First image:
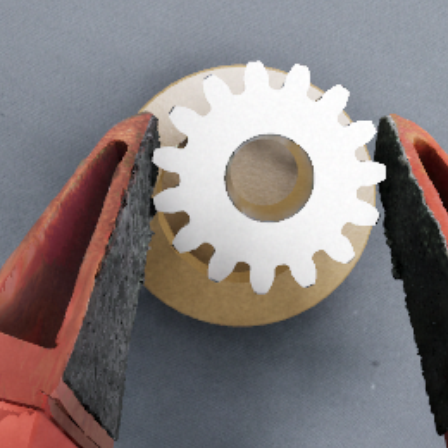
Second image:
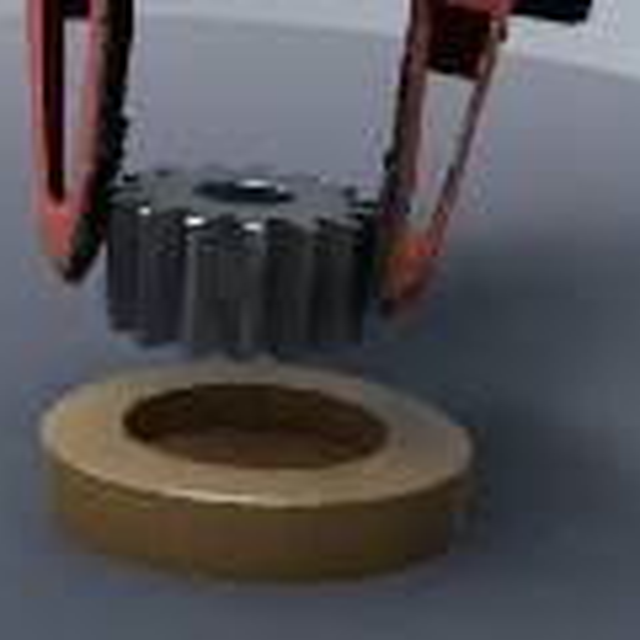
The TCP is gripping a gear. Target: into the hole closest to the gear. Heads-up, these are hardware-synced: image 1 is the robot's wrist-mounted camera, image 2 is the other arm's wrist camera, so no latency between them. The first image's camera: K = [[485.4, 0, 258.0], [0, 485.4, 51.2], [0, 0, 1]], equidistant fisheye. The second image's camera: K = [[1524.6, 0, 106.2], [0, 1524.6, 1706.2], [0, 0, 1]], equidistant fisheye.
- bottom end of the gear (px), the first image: [264, 172]
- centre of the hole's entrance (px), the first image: [243, 201]
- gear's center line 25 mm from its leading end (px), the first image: [269, 178]
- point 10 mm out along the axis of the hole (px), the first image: [245, 207]
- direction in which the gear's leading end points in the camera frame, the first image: [-0.03, 0.20, 0.98]
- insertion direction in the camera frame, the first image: [-0.08, 0.15, 0.99]
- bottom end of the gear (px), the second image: [234, 322]
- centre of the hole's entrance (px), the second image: [256, 423]
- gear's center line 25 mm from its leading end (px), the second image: [244, 193]
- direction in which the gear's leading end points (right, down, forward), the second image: [-0.01, 0.30, 0.95]
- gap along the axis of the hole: 23.9 mm
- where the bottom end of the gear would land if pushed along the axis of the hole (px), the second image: [231, 441]
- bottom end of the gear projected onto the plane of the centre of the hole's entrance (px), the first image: [256, 163]

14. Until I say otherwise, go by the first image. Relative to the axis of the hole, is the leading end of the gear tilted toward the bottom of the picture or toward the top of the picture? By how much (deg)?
down, 3°

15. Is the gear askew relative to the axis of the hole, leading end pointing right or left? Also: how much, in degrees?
right, 3°

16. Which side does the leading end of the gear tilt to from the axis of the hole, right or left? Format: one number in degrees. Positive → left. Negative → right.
-3

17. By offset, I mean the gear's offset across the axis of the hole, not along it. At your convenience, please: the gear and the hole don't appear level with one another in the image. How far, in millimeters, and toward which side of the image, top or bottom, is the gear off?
Toward the top, 10.6 mm

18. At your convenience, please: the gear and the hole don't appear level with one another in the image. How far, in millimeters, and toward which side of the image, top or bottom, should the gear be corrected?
Toward the bottom, 10.6 mm

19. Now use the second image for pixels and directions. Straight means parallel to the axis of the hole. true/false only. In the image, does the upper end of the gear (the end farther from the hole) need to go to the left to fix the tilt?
true

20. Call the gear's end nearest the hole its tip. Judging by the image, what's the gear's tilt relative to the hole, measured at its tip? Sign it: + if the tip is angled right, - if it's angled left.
-3°
